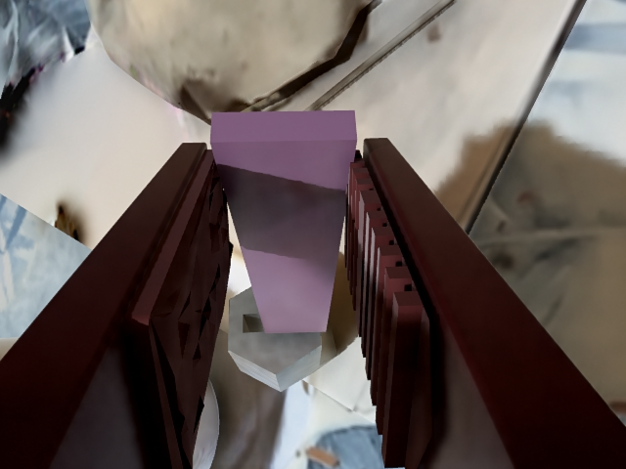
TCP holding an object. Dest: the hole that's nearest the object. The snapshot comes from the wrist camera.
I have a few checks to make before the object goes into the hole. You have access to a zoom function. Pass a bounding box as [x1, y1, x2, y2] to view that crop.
[190, 180, 400, 390]
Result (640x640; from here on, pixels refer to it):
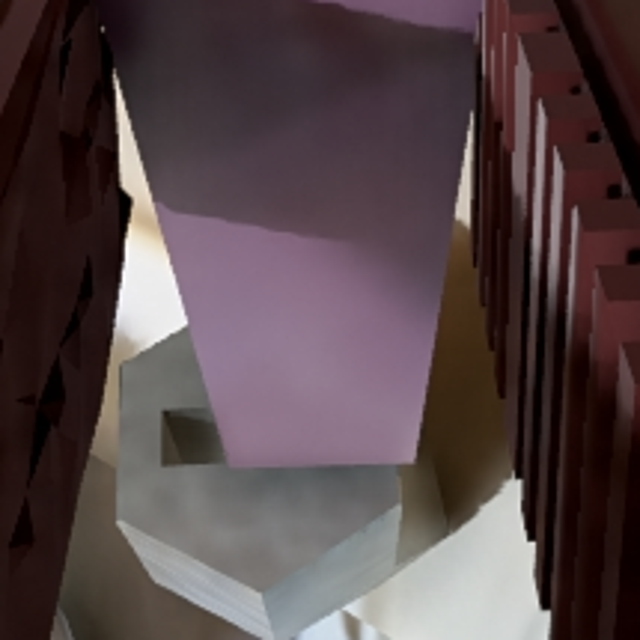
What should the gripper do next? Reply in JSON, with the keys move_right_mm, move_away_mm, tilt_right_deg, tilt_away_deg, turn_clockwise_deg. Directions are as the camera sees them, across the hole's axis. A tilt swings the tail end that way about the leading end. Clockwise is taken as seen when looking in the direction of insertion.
{"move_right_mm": -6.7, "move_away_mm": 3.0, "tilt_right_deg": 0, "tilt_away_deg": 0, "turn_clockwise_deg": -1}
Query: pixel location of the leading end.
(321,442)
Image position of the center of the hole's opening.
(257,432)
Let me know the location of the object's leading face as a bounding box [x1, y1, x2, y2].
[229, 417, 414, 468]
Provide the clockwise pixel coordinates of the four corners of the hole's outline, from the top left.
(161,409), (351,399), (355,455), (161,466)
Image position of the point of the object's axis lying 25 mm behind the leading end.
(317,370)
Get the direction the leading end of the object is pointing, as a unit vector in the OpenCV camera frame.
[-0.02, 0.43, 0.90]
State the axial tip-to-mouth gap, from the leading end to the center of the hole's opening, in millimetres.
3.0
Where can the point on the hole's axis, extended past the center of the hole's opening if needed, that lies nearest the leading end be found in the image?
(256,425)
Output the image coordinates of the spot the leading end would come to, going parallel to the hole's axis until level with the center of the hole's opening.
(322,449)
